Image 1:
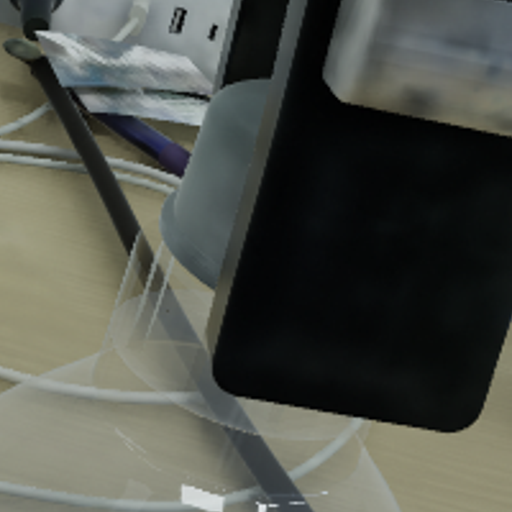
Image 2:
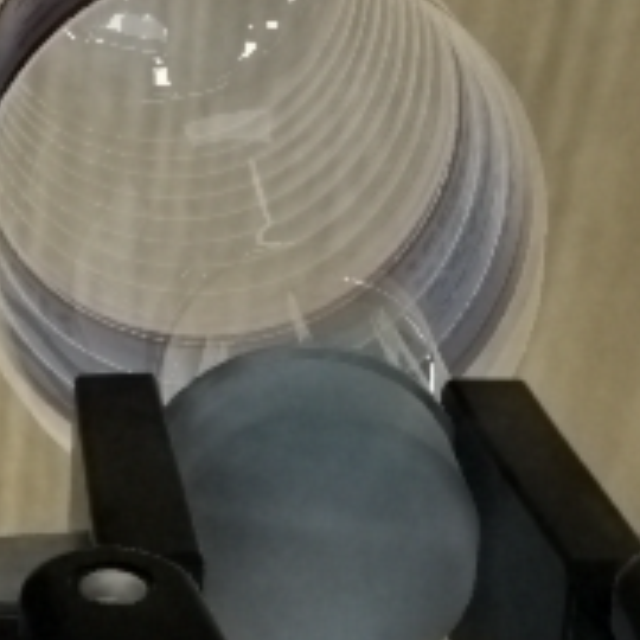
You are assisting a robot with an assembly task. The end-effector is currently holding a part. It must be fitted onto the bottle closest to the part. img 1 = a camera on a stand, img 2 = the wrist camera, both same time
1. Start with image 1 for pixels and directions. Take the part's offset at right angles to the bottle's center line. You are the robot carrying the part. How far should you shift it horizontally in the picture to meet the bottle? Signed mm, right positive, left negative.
-3.6 mm
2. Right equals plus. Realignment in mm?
-3.6 mm
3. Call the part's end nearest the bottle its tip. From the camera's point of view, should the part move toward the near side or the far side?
Toward the far side.
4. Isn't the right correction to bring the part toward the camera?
No
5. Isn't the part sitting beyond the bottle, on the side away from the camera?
No
